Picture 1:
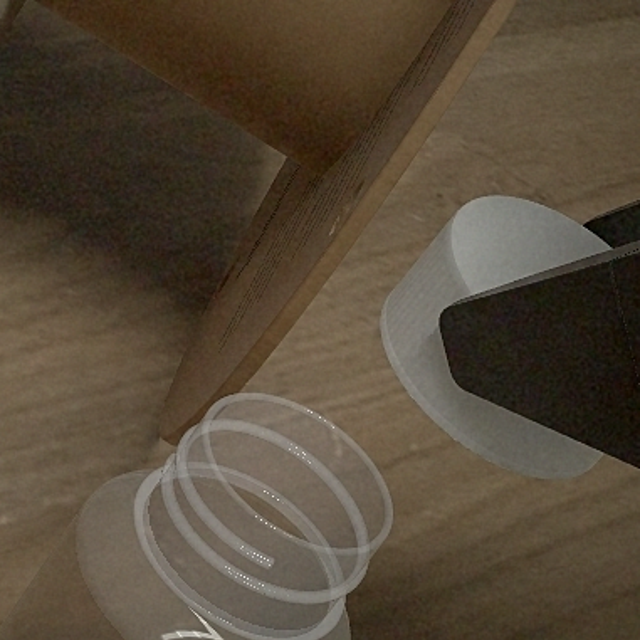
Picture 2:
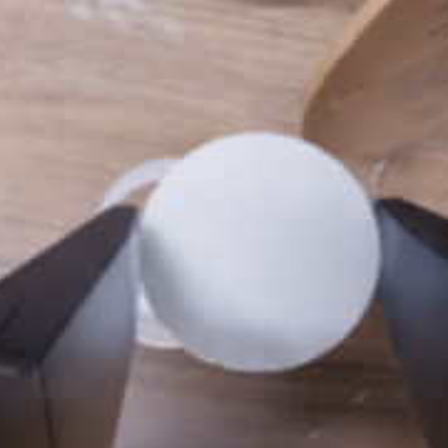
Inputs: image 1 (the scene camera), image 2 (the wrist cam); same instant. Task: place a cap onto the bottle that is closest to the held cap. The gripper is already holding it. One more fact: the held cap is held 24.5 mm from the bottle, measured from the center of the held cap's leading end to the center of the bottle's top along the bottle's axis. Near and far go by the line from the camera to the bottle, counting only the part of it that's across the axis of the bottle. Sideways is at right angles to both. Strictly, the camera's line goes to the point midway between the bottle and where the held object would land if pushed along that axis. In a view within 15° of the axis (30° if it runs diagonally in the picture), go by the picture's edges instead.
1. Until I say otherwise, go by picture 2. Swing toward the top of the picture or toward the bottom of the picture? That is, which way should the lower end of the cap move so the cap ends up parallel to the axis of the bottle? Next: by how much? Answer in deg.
2° down
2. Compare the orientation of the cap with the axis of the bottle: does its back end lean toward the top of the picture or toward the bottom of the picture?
Down
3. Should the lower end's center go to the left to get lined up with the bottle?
Yes
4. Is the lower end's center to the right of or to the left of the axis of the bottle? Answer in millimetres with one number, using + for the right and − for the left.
13
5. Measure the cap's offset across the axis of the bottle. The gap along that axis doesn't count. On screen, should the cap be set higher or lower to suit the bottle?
higher
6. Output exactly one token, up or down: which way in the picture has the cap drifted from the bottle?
down
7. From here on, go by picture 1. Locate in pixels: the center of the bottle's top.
[299, 470]
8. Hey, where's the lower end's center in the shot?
[492, 378]
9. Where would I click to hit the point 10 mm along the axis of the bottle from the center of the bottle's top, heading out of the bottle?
[335, 422]
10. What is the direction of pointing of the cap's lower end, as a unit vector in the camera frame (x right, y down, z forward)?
[-0.47, 0.65, 0.60]
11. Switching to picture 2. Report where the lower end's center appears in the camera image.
[249, 262]
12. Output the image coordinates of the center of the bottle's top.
[171, 227]
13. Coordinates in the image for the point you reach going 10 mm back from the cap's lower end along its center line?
[255, 255]
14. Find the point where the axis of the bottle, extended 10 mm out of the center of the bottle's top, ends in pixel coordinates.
[171, 217]
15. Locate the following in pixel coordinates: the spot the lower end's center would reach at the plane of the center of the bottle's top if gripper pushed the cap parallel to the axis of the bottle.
[235, 281]
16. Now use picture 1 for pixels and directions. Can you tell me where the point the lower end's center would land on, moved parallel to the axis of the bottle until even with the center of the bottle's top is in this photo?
[402, 496]
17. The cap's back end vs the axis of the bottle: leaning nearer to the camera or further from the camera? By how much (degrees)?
1° nearer
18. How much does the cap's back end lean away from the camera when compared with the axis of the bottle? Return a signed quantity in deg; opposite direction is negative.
-1
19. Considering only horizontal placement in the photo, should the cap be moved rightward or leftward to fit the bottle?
It should be moved leftward.
